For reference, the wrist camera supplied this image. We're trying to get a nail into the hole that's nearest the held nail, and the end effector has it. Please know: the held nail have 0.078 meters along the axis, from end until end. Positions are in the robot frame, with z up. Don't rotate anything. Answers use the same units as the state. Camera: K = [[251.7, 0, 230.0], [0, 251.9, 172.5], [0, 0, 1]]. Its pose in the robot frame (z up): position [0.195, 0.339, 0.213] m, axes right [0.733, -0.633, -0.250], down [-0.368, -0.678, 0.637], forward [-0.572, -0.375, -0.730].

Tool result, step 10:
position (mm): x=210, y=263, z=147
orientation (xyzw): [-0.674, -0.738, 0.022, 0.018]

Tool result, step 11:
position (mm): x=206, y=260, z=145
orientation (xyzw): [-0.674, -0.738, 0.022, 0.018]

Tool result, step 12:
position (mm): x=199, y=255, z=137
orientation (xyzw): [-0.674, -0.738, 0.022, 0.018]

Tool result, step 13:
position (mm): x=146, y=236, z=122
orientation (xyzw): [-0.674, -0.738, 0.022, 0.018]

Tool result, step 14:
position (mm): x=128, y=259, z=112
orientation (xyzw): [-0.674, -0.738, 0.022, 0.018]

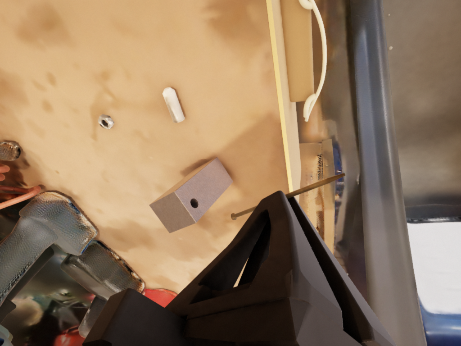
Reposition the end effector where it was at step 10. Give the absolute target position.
x=210, y=263, z=147
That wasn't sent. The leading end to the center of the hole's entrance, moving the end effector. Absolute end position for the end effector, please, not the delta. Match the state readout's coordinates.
x=106, y=278, z=107
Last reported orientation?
[-0.674, -0.738, 0.022, 0.018]
